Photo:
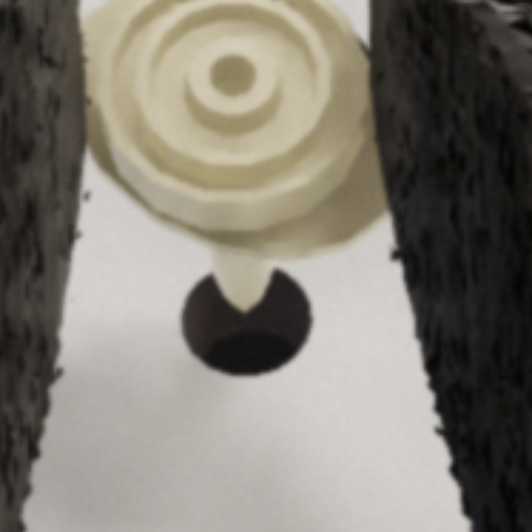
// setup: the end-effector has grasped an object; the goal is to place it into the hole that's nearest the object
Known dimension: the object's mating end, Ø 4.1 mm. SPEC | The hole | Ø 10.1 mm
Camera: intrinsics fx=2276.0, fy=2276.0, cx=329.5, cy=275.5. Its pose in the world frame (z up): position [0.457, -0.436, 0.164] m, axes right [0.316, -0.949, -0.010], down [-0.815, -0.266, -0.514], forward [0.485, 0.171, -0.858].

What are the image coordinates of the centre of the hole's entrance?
[246, 318]
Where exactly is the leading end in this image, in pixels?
[245, 312]
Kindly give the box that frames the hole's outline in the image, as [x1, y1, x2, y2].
[181, 262, 311, 376]
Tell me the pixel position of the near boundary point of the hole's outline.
[251, 376]
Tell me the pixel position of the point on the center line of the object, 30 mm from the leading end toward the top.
[236, 137]
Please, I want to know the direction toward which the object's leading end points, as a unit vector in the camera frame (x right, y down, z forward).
[-0.01, 0.40, 0.92]
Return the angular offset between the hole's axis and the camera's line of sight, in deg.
30 deg
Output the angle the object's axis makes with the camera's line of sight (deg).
22 deg
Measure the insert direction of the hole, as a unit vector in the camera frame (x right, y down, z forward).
[0.01, 0.51, 0.86]
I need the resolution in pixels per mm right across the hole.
12.9
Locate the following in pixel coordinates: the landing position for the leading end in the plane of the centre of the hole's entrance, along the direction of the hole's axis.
[245, 317]
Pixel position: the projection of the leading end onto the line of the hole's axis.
[246, 313]
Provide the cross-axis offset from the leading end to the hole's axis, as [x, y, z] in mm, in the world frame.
[-0.1, -0.1, 0.0]
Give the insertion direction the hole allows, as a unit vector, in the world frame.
[0.00, 0.00, -1.00]
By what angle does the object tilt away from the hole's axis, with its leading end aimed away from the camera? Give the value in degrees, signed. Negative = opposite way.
8
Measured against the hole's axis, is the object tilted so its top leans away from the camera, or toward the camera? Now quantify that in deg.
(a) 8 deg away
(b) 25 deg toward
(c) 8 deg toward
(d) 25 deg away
c
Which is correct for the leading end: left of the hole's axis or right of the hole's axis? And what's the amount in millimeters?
0 mm
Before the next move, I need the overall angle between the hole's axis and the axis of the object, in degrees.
8 deg
